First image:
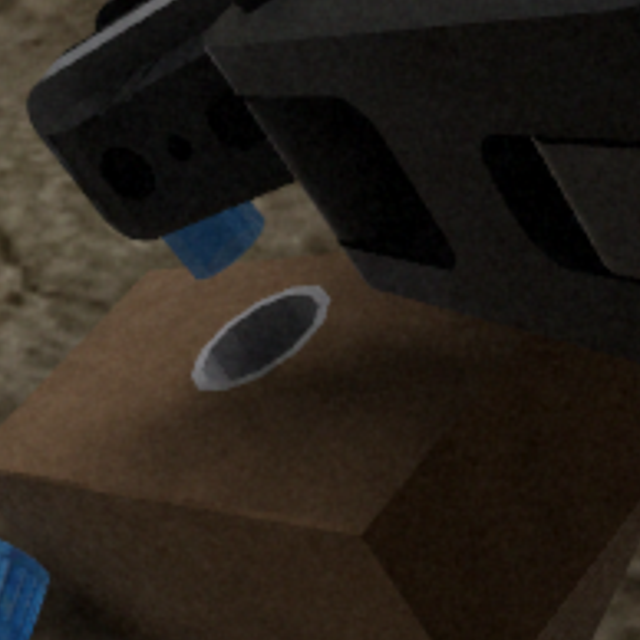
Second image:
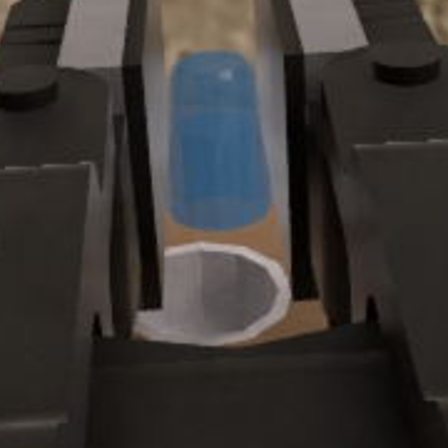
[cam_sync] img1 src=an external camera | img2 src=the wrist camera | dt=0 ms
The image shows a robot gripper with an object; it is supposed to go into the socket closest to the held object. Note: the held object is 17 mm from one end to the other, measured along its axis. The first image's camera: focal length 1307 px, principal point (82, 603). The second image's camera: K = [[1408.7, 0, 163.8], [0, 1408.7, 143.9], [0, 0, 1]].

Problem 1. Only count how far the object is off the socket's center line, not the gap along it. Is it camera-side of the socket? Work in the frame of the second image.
Yes.

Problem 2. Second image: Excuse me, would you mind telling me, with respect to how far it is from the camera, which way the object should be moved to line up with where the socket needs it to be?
Farther from the camera

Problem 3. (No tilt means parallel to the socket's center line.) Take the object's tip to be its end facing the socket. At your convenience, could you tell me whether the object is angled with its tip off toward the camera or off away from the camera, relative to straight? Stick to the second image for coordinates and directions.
Toward

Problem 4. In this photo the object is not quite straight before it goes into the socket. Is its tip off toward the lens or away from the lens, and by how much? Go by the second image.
Toward the lens, 8°

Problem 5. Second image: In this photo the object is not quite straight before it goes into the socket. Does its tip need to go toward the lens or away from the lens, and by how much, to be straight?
Away from the lens, 8°

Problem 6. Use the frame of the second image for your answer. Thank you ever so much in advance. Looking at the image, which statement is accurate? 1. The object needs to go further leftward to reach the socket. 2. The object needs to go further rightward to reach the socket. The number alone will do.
1
